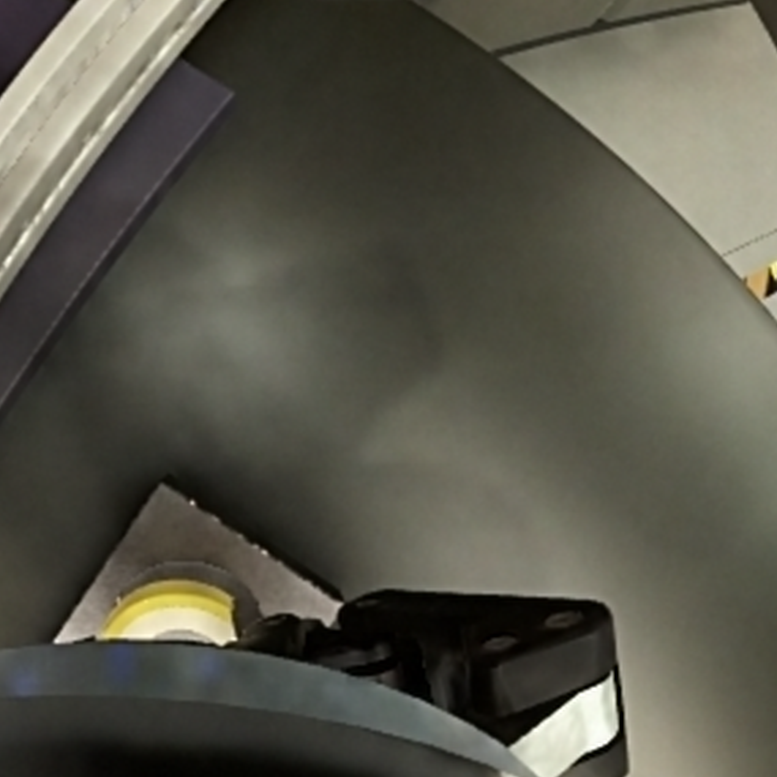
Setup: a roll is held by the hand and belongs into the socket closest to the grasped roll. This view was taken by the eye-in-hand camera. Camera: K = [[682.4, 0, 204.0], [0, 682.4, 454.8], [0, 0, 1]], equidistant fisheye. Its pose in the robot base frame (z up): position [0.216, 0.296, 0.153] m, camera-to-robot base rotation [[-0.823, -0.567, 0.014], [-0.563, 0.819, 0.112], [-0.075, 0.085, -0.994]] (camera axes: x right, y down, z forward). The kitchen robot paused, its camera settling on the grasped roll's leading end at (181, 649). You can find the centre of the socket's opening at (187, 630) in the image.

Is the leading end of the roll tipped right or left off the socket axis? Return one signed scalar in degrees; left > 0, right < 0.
4

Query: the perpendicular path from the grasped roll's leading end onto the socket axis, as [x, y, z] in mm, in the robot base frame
[-0.1, -0.4, 0.0]

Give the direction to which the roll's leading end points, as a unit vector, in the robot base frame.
[0.06, 0.06, -1.00]
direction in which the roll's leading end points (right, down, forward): [-0.01, -0.07, 1.00]
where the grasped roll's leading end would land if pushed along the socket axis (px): (186, 630)
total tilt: 5 deg
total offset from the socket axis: 0.4 mm
